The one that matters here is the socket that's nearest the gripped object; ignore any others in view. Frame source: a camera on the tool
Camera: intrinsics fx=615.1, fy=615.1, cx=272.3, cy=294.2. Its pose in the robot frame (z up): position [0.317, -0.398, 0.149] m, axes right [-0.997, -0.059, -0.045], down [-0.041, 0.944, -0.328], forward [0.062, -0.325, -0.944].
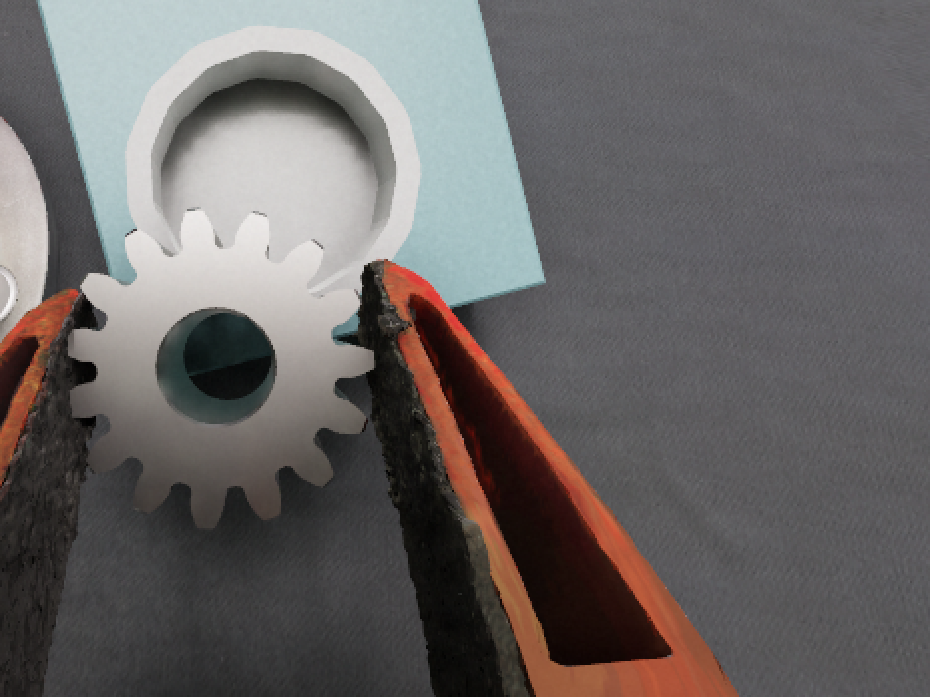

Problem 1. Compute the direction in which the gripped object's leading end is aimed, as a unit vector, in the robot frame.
[0.07, -0.29, -0.96]
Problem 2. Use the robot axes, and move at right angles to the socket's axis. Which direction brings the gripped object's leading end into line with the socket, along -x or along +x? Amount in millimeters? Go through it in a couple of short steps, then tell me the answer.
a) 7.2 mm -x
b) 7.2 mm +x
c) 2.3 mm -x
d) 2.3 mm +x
Move right ≈ 8.6 mm, along [-0.99, -0.08, -0.11]
Move down in the image ≈ -32.5 mm, along [-0.04, 0.94, -0.34]
x: 8.6 × -0.99 + -32.5 × -0.04 = -7.2 mm
So: a
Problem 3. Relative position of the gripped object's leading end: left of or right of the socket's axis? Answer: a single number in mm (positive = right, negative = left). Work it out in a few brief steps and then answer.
Leading end at (228, 355), socket at (275, 174)
Gap along the axis ≈ 7.0 mm
Pushed straight in, it lands at (228, 351)
Its miss has a component of 47.1 px left
Scale that way ≈ 5.45 px/mm
Offset = 47.1 / 5.45 = 8.6 mm
So: -8.6
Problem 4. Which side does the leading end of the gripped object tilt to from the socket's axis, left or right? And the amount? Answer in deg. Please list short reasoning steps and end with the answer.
Leading end at (228, 355)
20 mm back along its center line: (219, 364)
If it were straight, that would be at (227, 372)
The difference has a component of 7.7 px left
At about 7.18 px/mm, that's 7.7 / 7.18 = 1.1 mm
Its back end leans asin(1.1 / 20) = 3° that way, so its leading end points right
So: 3° right
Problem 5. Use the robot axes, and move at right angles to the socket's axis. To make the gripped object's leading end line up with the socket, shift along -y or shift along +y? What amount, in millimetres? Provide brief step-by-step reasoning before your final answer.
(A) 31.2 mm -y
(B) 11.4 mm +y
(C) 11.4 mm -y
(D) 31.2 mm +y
Move right ≈ 8.6 mm, along [-0.99, -0.08, -0.11]
Move down in the image ≈ -32.5 mm, along [-0.04, 0.94, -0.34]
y: 8.6 × -0.08 + -32.5 × 0.94 = -31.2 mm
So: A
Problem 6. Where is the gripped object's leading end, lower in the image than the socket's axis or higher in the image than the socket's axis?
Lower
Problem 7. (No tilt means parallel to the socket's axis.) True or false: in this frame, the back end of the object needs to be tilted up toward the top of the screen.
False
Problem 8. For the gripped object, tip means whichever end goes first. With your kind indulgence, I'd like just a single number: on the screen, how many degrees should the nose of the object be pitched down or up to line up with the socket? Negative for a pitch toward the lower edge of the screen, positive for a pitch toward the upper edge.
+3°
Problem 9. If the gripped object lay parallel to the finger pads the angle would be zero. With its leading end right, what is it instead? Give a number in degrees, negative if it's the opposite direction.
0
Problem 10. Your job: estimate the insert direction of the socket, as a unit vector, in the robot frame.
[0.13, -0.34, -0.93]
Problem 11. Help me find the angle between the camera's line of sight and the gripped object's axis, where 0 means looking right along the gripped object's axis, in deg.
5
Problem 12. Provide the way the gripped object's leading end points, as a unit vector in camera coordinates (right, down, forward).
[-0.01, 0.04, 1.00]
